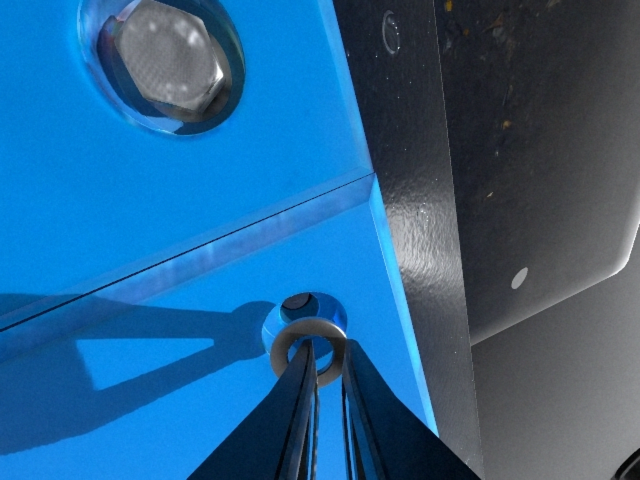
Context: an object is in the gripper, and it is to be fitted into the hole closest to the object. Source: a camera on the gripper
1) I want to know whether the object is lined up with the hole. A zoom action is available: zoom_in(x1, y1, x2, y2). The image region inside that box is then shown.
zoom_in(180, 210, 380, 410)
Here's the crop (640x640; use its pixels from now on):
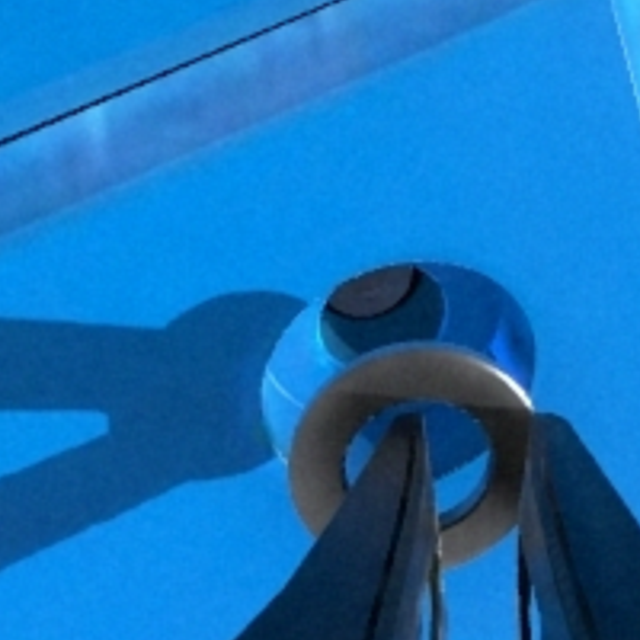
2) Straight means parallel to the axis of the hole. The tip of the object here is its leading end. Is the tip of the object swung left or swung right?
It's swung right.
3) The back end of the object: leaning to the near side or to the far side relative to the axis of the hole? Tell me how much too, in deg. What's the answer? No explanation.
10° to the near side
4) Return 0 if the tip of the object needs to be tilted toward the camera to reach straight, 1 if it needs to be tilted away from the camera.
0
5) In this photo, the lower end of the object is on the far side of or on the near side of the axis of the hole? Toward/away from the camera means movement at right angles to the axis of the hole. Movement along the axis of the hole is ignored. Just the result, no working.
near side
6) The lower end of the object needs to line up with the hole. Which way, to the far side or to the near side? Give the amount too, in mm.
5.9 mm to the far side
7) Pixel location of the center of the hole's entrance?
(404, 384)
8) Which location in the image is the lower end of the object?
(417, 454)
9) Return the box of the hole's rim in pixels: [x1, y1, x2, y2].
[262, 263, 534, 493]
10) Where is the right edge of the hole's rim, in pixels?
(533, 337)
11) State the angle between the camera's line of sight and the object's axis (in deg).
37
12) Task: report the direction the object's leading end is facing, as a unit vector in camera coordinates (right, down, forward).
[-0.11, -0.20, 0.97]
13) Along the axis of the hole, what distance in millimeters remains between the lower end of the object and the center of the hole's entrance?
18.4 mm
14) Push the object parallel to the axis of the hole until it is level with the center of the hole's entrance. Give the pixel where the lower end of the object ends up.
(387, 355)
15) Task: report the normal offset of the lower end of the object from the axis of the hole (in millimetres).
6.0
